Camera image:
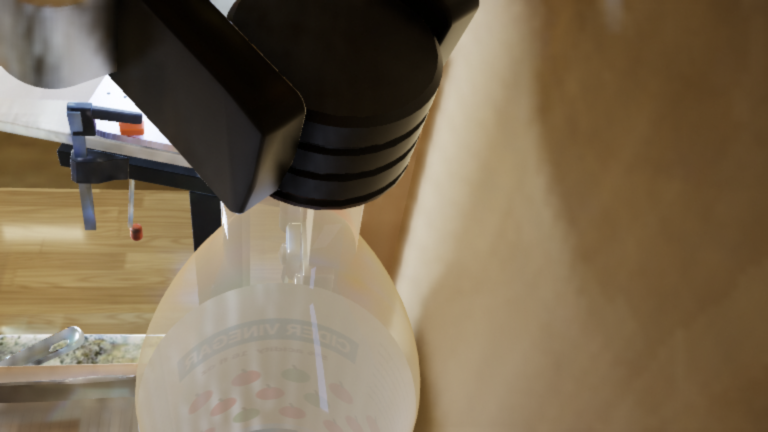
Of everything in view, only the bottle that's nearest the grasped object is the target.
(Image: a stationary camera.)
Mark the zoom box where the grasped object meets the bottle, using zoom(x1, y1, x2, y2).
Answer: zoom(110, 0, 470, 360)
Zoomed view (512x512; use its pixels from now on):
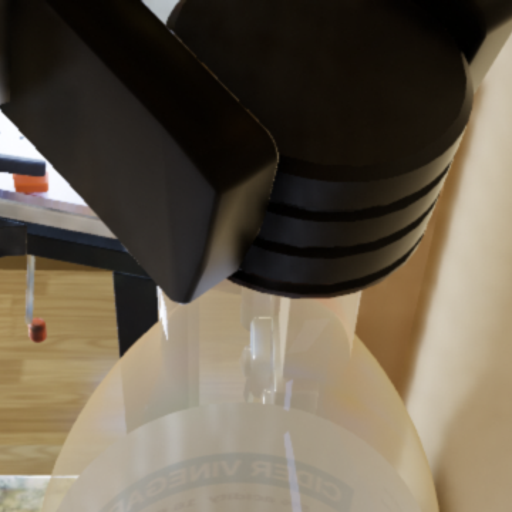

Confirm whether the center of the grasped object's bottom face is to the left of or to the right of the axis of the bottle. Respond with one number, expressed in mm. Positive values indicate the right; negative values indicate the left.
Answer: 3

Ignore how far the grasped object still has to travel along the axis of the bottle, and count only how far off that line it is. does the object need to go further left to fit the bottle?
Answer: yes

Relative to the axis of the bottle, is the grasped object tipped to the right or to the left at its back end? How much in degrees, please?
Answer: 4.9 deg right

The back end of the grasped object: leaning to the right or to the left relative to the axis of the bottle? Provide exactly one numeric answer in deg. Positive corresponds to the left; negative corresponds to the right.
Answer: -4.9

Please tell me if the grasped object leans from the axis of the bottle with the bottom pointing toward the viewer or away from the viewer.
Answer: Away

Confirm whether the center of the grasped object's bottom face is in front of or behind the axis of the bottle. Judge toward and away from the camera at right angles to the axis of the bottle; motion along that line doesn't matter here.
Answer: In front

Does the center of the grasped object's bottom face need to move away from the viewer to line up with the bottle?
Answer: Yes

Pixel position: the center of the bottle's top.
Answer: (262, 255)

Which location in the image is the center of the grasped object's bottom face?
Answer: (294, 187)

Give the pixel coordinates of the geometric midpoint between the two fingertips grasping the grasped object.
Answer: (358, 147)

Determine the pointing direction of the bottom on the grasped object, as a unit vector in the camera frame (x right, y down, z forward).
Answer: [-0.22, 0.57, 0.79]

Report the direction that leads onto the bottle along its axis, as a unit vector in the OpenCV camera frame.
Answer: [-0.13, 0.66, 0.74]

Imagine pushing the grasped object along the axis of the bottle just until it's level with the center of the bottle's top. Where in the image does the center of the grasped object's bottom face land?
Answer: (285, 282)

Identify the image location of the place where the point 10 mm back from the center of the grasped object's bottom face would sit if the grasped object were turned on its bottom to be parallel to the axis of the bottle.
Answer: (300, 113)
